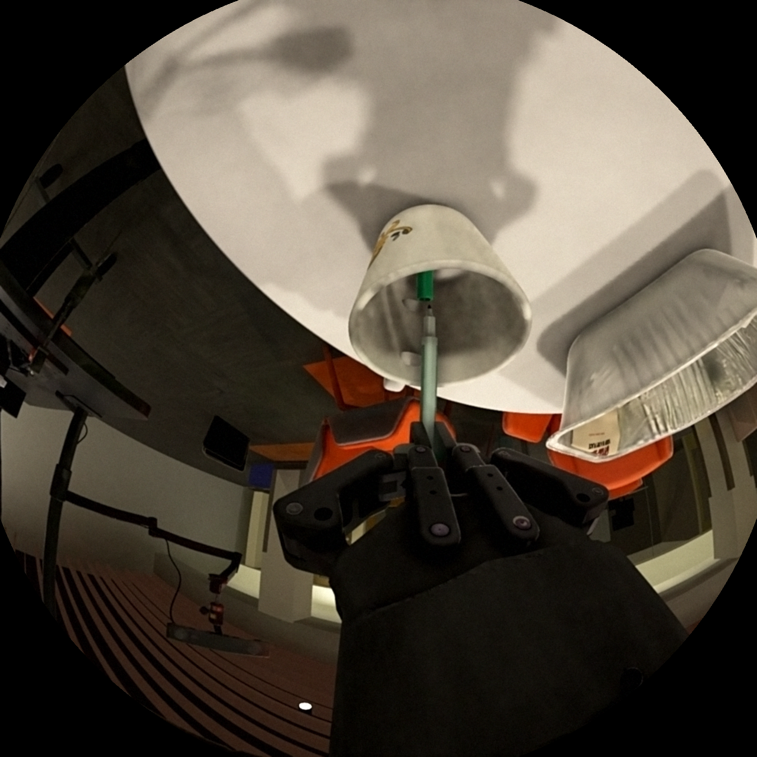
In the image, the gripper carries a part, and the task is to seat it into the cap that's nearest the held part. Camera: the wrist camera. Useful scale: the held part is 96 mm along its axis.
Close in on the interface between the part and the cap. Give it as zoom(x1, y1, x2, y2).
zoom(370, 270, 470, 370)
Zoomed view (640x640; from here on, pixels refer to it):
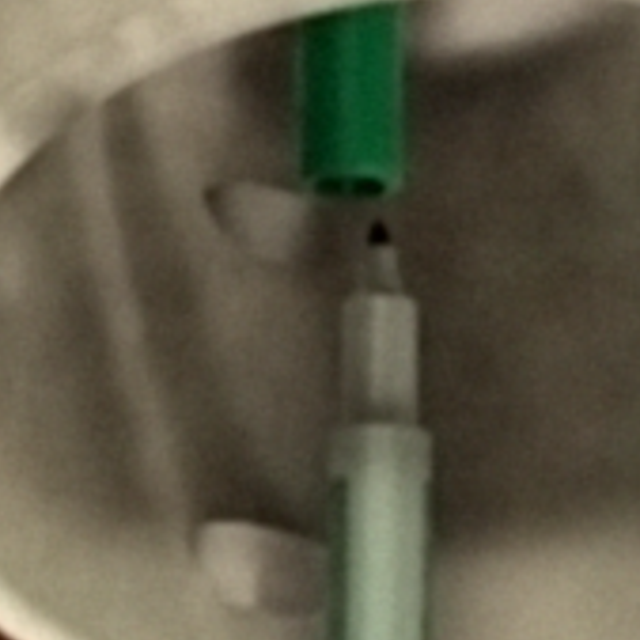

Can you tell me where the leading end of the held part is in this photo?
[379, 220]

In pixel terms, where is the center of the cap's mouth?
[349, 186]

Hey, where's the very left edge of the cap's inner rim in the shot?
[312, 185]

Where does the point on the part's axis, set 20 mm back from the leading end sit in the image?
[379, 418]

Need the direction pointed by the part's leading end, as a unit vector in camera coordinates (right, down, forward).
[0.03, -1.00, 0.02]

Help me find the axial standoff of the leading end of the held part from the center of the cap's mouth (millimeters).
3 mm

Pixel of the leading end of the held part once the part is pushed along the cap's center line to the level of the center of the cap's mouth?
[378, 193]

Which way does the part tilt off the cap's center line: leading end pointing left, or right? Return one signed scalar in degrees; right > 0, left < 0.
0

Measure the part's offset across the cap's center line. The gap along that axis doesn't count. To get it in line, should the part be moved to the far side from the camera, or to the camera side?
To the camera side, 3 mm.

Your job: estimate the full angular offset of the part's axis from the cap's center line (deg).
1°
